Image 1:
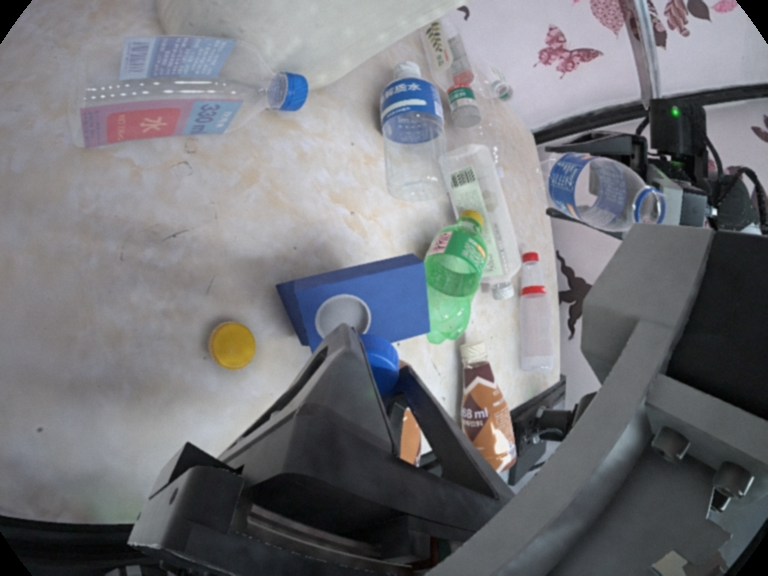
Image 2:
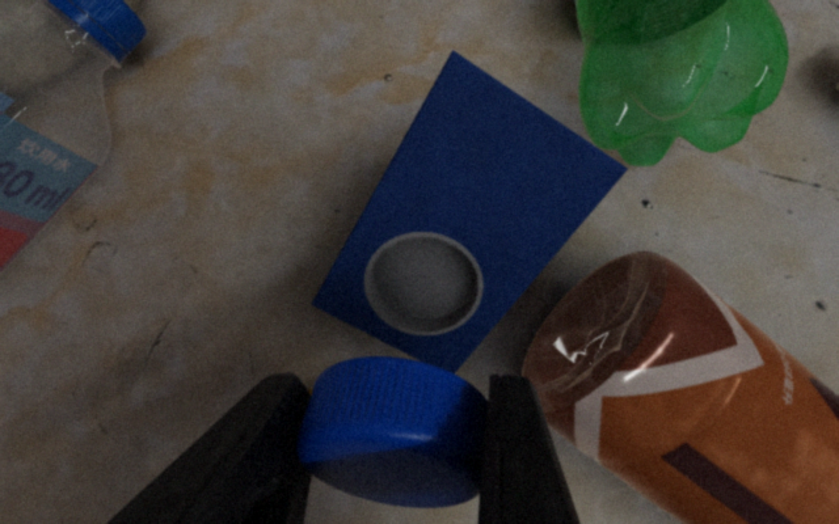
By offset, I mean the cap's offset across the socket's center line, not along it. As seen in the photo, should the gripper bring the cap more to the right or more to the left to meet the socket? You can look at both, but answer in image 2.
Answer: It should bring it more to the right.
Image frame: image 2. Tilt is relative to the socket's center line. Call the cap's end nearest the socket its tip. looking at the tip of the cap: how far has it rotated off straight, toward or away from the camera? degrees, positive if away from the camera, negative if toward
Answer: -17°
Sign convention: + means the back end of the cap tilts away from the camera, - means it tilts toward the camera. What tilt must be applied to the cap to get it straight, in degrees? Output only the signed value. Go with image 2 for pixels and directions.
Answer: -17
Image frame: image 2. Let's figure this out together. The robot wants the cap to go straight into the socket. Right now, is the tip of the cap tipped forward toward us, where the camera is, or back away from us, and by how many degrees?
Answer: Forward toward us, 17 degrees.
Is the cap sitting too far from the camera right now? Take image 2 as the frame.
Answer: No
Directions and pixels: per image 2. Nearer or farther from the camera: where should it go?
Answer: farther
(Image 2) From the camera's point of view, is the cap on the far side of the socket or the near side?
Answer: The near side
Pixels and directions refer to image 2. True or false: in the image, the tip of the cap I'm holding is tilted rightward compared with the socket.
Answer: True
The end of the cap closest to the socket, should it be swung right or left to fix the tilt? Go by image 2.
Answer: It should be swung left.
